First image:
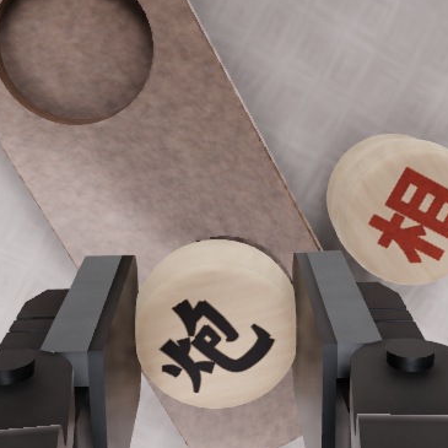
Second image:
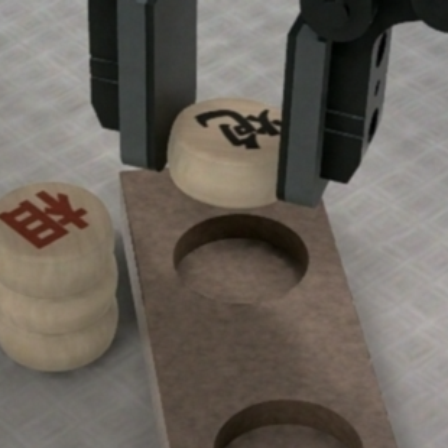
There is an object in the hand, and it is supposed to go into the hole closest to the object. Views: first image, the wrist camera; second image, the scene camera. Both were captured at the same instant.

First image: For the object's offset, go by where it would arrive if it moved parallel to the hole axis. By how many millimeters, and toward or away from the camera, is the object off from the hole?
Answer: 10.2 mm toward the camera.
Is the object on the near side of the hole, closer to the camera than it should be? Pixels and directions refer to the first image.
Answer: Yes
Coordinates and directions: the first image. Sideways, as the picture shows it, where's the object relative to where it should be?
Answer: Too far left
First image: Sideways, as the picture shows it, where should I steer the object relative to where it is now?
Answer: Further right
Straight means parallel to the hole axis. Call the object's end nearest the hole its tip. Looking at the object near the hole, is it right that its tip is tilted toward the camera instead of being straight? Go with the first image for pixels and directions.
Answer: Yes
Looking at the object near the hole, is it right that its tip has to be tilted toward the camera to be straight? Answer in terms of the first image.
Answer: No
